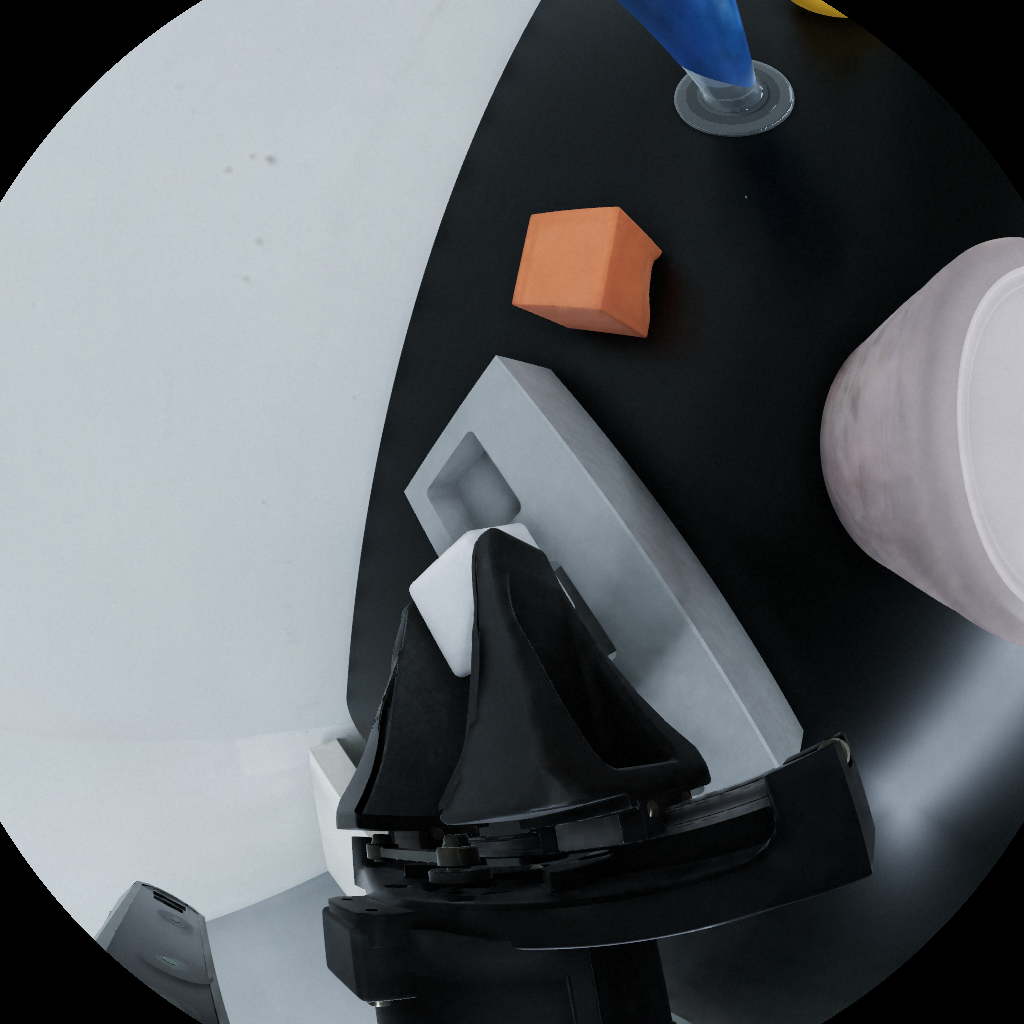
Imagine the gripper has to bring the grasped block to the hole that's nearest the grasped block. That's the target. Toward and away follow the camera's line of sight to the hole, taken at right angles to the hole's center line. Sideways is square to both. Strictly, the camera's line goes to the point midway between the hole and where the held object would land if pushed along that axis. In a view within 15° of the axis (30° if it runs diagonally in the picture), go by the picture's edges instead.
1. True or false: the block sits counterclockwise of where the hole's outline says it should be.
False.
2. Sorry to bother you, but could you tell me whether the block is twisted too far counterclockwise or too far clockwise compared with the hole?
Clockwise
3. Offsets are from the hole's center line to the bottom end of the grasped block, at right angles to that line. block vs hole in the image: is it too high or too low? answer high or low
high
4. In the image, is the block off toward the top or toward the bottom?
Top
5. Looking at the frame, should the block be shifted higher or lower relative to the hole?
Lower
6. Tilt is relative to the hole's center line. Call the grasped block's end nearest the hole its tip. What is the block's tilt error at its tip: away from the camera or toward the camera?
The tip is off by 6° away from the camera.
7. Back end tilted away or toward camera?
toward
